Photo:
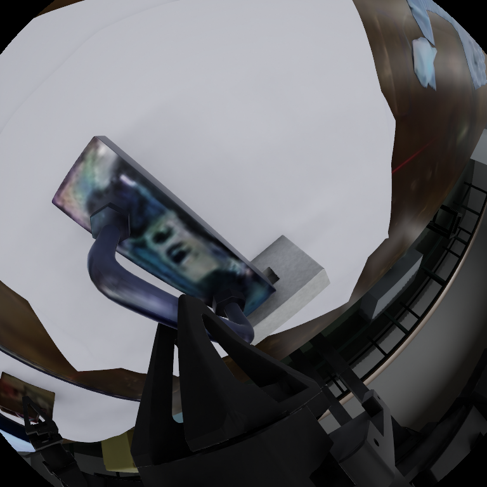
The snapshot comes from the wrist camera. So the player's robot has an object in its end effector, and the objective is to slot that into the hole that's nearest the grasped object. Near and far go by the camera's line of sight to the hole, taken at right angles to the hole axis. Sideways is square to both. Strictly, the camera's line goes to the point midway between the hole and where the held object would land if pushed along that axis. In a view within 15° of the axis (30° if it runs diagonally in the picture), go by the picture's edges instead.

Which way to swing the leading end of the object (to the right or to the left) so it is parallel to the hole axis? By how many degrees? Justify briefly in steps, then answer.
Leading end at [254, 300]
50 mm back along its center line: [221, 278]
If it were straight, that would be at [227, 274]
The difference has a component of 7.3 px to the left
At about 1.16 px/mm, that's 7.3 / 1.16 = 6.3 mm
Its back end leans asin(6.3 / 50) = 7° that way, so its leading end points to the right
Answer: 7° left
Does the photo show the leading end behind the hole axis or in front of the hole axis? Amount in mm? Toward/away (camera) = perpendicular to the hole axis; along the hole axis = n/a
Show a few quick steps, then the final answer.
Leading end at [254, 300], hole at [256, 287]
Gap along the axis ≈ 5.3 mm
Pushed straight in, it lands at [257, 302]
Its miss has a component of 11.2 px toward the viewer
Scale that way ≈ 0.72 px/mm
Offset = 11.2 / 0.72 = 15.6 mm
Answer: 15.6 mm in front
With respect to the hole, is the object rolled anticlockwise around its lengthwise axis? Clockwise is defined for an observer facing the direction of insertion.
No
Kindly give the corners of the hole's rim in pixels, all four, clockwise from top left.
[233, 295], [269, 266], [280, 278], [242, 309]
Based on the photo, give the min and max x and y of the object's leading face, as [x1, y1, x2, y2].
[234, 277, 277, 322]
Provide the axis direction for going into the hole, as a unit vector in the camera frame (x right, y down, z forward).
[0.51, 0.62, 0.60]
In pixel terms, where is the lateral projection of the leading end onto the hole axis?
[253, 285]
